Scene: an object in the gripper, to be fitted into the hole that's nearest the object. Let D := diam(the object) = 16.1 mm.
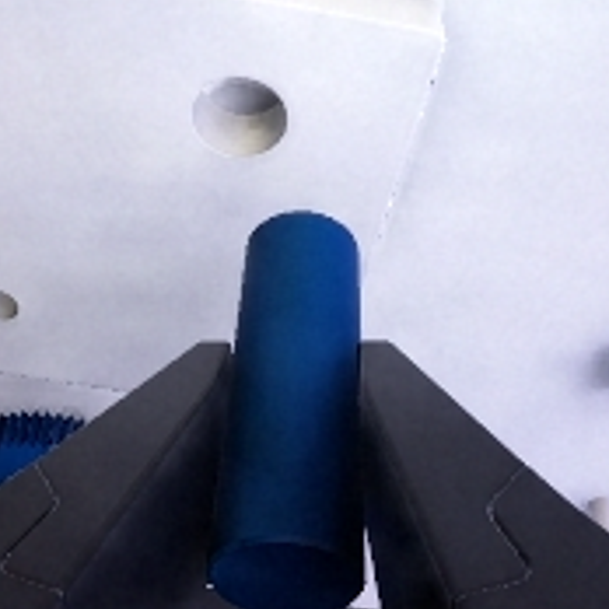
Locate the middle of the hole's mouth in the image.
[239, 119]

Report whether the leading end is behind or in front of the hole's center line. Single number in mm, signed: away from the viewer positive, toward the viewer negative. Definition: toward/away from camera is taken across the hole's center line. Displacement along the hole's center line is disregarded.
-3.4

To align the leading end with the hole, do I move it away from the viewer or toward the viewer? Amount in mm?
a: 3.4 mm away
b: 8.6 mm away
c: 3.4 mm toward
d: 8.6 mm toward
a

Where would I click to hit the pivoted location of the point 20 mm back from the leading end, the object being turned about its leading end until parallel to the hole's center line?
[298, 359]

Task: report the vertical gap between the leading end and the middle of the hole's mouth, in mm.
36.8 mm

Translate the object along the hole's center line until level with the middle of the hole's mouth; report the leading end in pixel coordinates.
[307, 108]

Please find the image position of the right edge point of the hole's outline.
[287, 123]

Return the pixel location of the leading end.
[302, 251]

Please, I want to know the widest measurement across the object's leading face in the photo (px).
113 px

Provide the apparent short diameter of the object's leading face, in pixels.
83 px

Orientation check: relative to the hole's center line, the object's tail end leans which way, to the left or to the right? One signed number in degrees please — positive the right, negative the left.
-1

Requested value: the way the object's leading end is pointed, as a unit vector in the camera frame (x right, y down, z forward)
[0.06, -0.63, 0.77]

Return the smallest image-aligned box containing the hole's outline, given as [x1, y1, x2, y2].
[192, 78, 286, 157]
